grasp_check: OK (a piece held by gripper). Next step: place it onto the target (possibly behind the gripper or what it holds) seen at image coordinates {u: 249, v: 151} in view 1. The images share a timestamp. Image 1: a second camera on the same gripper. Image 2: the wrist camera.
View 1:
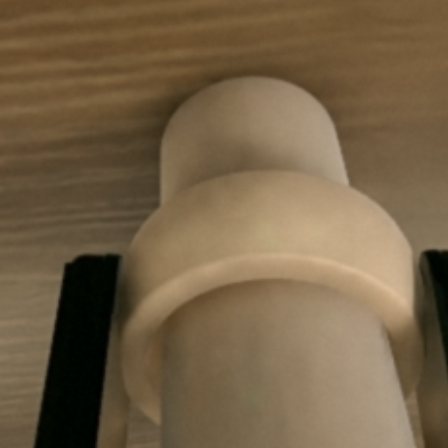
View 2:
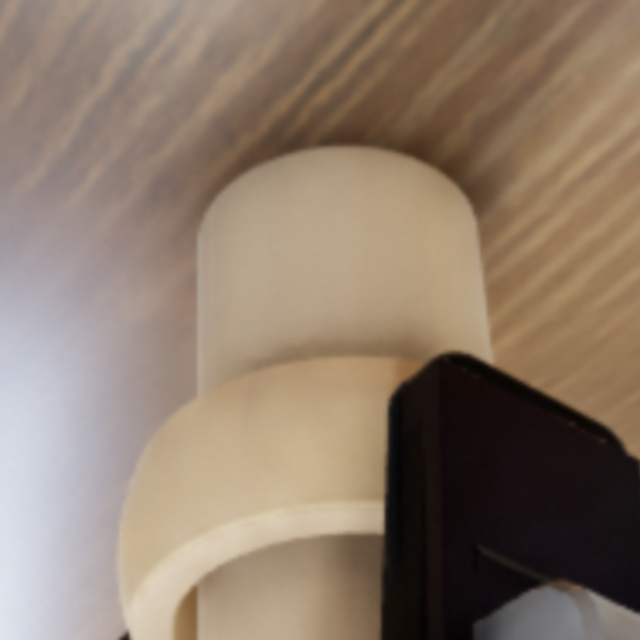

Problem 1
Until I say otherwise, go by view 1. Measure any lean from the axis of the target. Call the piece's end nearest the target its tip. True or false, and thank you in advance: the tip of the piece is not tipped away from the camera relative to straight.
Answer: True
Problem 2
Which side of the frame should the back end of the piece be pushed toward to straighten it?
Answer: Right
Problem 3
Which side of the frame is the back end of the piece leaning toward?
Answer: Left
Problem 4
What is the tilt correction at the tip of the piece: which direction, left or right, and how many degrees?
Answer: Left, 4°
